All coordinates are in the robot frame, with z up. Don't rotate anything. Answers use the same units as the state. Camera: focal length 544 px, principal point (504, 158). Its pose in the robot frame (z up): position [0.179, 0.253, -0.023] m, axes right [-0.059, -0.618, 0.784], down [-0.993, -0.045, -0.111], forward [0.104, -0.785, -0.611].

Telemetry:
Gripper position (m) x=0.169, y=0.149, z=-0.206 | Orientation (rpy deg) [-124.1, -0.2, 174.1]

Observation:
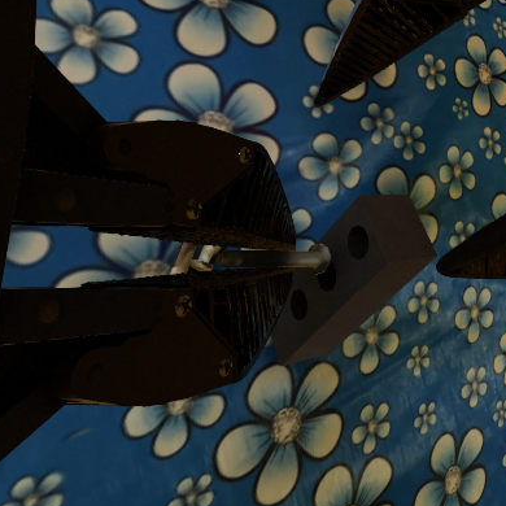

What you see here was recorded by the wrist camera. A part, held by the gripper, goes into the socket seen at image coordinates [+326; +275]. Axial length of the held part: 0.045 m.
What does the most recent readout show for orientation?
[-124.1, -0.2, 174.1]

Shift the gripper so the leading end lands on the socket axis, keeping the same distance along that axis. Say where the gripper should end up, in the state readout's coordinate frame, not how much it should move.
x=0.162, y=0.149, z=-0.214

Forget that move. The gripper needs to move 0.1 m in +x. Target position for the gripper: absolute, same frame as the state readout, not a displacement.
x=0.269, y=0.149, z=-0.206
